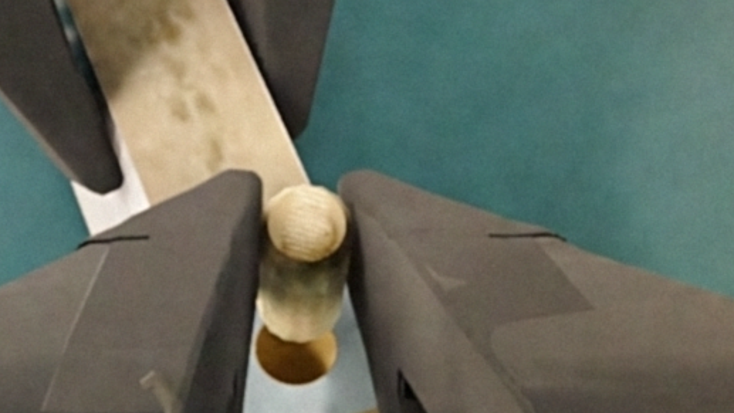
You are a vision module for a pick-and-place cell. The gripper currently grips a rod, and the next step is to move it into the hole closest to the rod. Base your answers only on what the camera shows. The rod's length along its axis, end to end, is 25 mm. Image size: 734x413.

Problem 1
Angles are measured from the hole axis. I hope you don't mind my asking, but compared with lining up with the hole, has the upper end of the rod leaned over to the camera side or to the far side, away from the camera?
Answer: Camera side
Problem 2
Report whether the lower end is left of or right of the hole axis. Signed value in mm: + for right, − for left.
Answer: 0.1
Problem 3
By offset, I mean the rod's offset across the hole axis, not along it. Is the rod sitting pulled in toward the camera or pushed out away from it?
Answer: Pushed out away from the camera, 1.9 mm.
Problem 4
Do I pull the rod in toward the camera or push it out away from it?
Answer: Pull it in toward the camera, 1.9 mm.
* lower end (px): [299, 305]
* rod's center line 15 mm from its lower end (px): [303, 258]
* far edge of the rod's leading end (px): [301, 265]
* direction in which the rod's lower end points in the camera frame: [0.01, 0.38, 0.92]
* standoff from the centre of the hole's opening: 5.3 mm
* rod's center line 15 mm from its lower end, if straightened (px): [303, 226]
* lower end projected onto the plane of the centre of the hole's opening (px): [298, 330]
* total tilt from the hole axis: 12 deg
